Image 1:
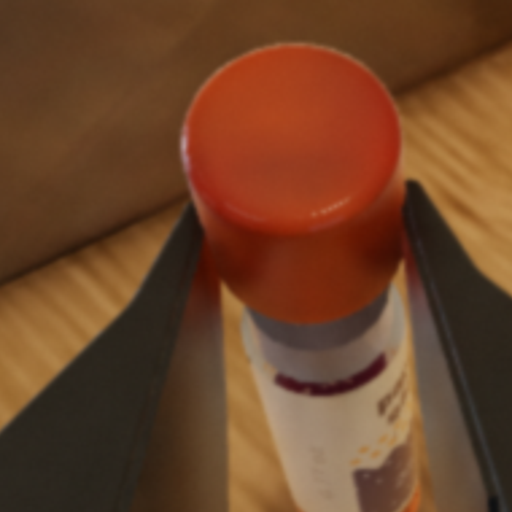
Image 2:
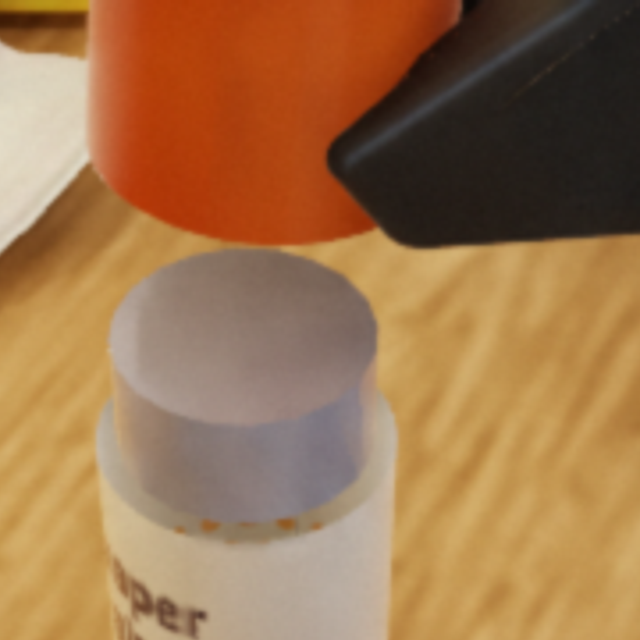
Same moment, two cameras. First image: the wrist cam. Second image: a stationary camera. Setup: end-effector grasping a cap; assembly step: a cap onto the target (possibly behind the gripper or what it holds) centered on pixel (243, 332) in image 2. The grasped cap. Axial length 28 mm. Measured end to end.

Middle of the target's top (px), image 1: (316, 284)
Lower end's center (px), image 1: (307, 233)
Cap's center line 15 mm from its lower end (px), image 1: (301, 181)
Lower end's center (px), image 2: (262, 143)
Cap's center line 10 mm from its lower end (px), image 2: (271, 27)
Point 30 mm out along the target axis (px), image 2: (234, 16)
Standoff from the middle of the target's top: 18.1 mm
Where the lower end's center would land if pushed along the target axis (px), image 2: (266, 325)
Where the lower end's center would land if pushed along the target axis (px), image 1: (317, 297)
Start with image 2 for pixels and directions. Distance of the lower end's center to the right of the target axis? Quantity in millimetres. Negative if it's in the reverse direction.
1.9
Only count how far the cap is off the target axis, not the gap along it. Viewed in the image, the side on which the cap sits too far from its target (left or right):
Right
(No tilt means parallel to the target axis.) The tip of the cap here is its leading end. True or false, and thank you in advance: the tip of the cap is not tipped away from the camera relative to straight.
True
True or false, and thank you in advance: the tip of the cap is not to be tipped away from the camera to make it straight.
False
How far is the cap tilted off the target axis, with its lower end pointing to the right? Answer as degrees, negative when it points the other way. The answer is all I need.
-5
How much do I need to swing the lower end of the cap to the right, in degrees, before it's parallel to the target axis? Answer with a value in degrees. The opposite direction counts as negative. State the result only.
5
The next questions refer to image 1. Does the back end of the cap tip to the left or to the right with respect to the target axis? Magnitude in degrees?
1° right
